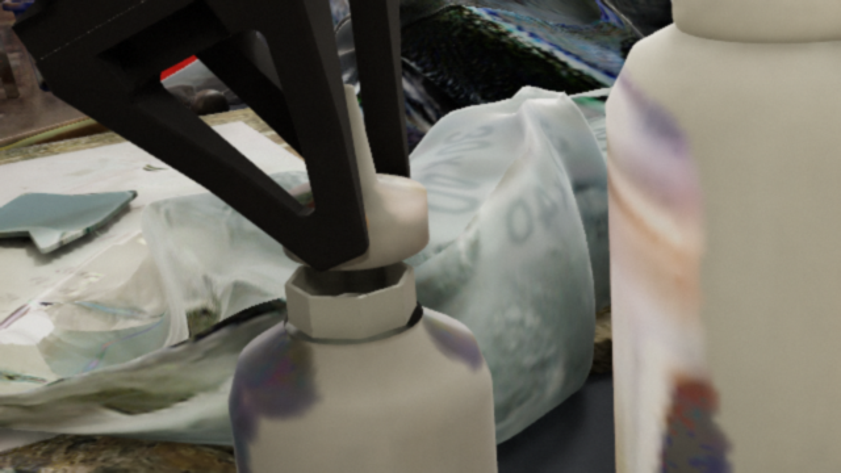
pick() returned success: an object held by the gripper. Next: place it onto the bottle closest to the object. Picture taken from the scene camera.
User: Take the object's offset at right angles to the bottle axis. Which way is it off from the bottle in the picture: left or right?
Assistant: Right

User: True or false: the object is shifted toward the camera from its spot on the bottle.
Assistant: False

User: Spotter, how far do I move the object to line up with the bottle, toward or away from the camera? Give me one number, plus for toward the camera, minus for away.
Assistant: +13.6 mm
